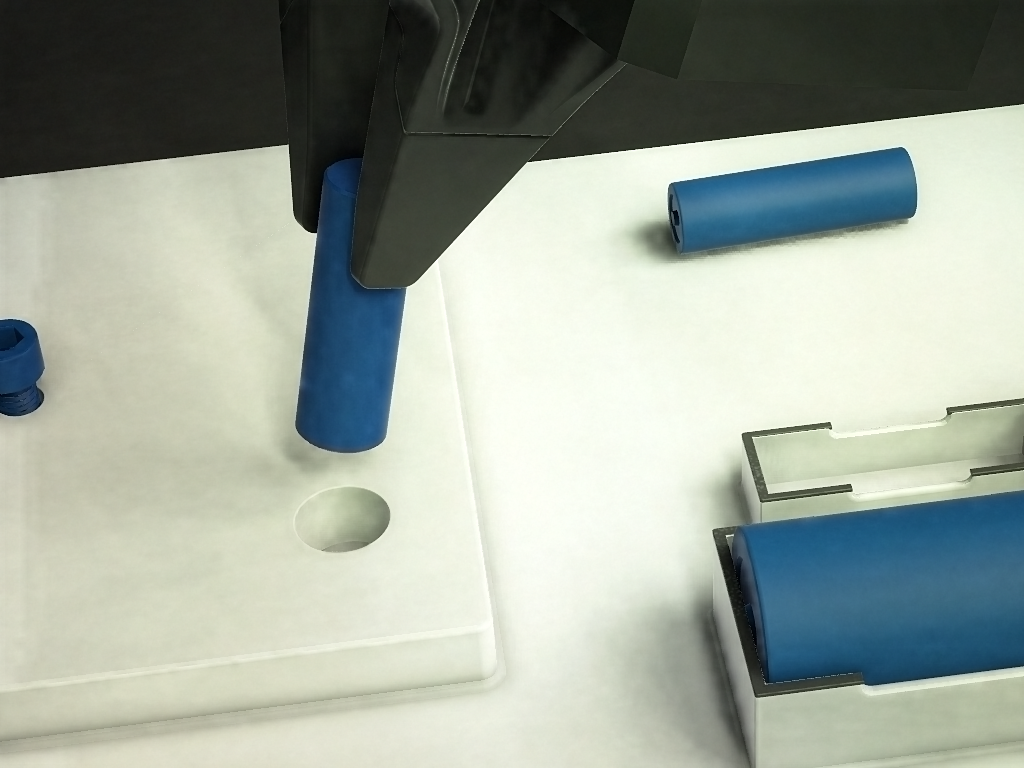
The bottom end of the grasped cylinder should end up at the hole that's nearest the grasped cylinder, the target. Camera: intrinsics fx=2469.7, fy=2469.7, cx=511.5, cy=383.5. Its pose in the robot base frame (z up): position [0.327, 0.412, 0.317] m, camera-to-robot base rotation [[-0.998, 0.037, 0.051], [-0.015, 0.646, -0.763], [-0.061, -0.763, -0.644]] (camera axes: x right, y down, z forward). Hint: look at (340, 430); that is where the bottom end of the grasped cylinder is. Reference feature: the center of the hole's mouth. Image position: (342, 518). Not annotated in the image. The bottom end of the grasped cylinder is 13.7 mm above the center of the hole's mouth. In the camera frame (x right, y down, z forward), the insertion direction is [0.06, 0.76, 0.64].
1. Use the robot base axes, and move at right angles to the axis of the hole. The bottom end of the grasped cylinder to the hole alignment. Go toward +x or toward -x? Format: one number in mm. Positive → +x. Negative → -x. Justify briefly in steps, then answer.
Move to the right ≈ -1.9 mm, along [-0.99, -0.16, 0.00]
Move further from the camera ≈ -7.7 mm, along [0.16, -0.99, 0.00]
x: -1.9 × -0.99 + -7.7 × 0.16 = 0.6 mm
=> +0.6

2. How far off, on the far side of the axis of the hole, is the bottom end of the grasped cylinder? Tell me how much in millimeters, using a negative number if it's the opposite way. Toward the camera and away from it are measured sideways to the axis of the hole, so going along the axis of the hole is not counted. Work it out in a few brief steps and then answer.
Bottom at (340, 430), hole at (342, 518)
Gap along the axis ≈ 13.7 mm
Pushed straight in, it lands at (348, 487)
Its miss has a component of 29.4 px further from the camera
Scale that way ≈ 3.8 px/mm
Offset = 29.4 / 3.8 = 7.7 mm
=> +7.7

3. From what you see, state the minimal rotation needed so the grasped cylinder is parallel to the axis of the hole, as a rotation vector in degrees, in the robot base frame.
[-11, 11, 0]

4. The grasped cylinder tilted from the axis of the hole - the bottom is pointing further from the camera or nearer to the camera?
nearer

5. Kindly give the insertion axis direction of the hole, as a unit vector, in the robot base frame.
[0.00, 0.00, -1.00]

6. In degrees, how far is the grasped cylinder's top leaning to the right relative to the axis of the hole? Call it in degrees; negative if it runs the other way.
+13

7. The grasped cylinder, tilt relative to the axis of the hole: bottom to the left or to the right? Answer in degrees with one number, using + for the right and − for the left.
-13
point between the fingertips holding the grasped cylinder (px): (358, 256)
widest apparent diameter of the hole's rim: 96 px
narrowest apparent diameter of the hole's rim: 64 px
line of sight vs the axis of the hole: 47 deg
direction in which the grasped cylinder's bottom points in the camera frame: [-0.14, 0.86, 0.49]
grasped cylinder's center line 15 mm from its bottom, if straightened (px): (331, 364)
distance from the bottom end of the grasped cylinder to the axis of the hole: 8.0 mm
